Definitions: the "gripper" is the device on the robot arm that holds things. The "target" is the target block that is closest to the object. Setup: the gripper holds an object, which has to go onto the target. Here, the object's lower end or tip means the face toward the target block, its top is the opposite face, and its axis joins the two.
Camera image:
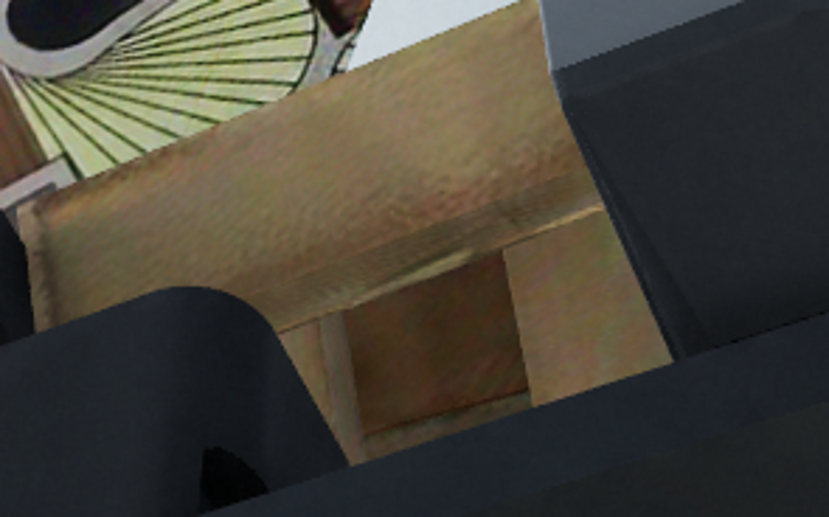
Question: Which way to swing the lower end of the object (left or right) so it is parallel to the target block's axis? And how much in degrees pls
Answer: 0°

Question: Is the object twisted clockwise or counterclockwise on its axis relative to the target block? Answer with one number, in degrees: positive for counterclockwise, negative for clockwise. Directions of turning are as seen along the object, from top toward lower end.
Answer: 5

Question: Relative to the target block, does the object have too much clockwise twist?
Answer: No.

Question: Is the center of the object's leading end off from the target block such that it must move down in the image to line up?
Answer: no

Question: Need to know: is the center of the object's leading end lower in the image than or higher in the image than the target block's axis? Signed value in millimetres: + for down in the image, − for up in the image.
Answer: 2.1

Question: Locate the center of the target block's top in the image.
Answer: x=440, y=331

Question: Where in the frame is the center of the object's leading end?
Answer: x=337, y=221

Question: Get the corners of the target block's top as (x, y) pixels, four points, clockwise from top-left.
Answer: x=338, y=283, x=517, y=231, x=551, y=383, x=362, y=433

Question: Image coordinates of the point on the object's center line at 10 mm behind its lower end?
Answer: x=306, y=188

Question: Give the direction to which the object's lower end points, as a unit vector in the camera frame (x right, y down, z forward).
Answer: [0.37, 0.47, 0.80]

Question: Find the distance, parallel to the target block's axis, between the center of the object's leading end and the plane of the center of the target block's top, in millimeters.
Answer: 46.2 mm

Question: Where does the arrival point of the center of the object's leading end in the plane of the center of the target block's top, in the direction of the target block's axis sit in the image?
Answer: x=453, y=344

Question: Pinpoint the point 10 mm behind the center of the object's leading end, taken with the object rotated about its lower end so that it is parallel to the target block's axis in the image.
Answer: x=306, y=187
